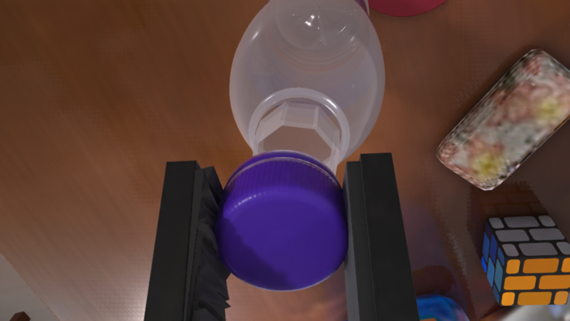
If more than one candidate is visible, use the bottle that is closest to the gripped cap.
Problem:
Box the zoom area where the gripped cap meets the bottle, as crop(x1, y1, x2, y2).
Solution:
crop(210, 70, 410, 270)
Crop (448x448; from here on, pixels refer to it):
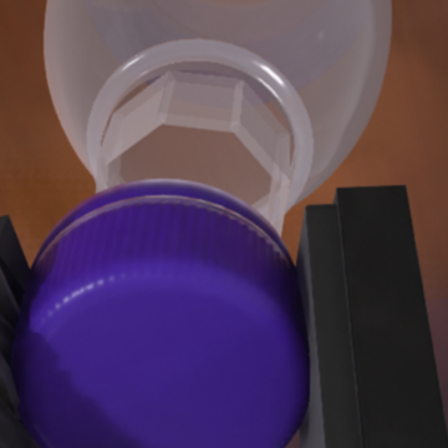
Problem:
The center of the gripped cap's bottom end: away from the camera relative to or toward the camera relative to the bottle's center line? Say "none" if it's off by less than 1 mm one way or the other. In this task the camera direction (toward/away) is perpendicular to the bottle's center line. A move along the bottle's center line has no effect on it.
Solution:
away
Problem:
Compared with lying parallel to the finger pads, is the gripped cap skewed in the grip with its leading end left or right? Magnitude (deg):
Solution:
left, 1 degree
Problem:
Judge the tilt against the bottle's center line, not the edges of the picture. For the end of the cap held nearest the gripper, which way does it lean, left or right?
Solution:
right
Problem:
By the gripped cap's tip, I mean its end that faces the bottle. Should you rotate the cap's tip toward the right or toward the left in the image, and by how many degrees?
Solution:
Toward the right, 5°
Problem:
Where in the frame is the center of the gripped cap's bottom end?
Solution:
(163, 295)
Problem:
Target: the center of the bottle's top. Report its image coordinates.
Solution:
(190, 203)
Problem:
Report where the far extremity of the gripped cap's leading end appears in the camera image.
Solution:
(147, 398)
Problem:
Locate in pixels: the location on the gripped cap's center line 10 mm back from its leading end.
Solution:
(162, 352)
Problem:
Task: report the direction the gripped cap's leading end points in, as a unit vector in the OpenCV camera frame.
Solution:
[0.00, -0.50, 0.87]
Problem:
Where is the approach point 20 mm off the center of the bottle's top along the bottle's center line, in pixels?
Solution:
(175, 298)
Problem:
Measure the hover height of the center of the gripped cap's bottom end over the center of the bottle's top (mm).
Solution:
14.1 mm
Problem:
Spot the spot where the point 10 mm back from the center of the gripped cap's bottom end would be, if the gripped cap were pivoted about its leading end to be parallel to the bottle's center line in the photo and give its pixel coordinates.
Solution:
(153, 351)
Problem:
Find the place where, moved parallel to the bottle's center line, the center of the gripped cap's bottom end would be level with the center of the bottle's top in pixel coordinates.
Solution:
(174, 229)
